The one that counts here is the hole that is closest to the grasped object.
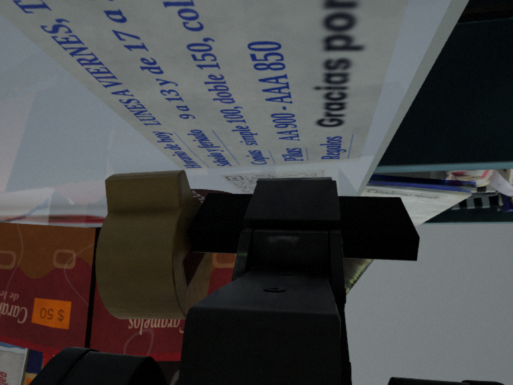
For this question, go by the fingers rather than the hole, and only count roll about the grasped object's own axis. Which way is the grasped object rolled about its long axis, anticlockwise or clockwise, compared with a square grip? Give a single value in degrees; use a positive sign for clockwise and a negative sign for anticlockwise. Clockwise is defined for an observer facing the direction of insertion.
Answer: -9

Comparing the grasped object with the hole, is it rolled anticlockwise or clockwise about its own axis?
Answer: anticlockwise

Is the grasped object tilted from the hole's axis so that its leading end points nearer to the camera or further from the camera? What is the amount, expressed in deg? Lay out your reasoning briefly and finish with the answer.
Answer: If it were straight, the grasped object would be seen about 73° from end-on
It's seen about 71° from end-on
Its tail end leans 73 - 71 = 2° nearer to the camera, so its leading end points further from the camera
=> further, 2°

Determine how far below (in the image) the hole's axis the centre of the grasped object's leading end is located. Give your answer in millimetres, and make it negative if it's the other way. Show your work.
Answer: Leading end at [199, 220], hole at [195, 255]
Gap along the axis ≈ 1.7 mm
Pushed straight in, it lands at [196, 220]
Its miss has a component of 34.8 px toward the top of the picture
Scale that way ≈ 2.07 px/mm
Offset = 34.8 / 2.07 = 16.8 mm
=> -16.8

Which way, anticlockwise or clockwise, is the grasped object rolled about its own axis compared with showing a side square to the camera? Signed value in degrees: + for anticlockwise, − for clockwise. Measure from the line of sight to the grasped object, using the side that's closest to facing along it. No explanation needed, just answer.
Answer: 35

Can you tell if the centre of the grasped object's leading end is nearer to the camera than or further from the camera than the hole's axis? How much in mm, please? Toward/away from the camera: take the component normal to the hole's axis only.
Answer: further, 1.3 mm

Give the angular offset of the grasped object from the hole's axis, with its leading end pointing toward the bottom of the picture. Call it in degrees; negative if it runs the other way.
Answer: -3

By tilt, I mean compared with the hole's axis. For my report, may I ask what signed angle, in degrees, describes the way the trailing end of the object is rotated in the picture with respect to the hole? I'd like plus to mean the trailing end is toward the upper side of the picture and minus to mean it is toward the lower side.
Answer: -3°

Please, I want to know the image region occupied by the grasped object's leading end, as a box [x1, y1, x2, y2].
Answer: [186, 193, 210, 252]

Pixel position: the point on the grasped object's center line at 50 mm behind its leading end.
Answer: [302, 223]

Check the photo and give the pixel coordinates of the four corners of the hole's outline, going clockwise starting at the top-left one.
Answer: [202, 228], [206, 250], [187, 287], [182, 261]

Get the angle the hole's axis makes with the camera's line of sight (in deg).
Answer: 72°

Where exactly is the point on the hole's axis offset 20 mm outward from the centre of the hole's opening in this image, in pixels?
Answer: [236, 254]

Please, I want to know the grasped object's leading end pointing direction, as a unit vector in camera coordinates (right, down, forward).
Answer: [-0.99, -0.01, 0.17]

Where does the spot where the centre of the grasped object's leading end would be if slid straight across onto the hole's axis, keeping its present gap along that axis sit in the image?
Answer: [199, 255]
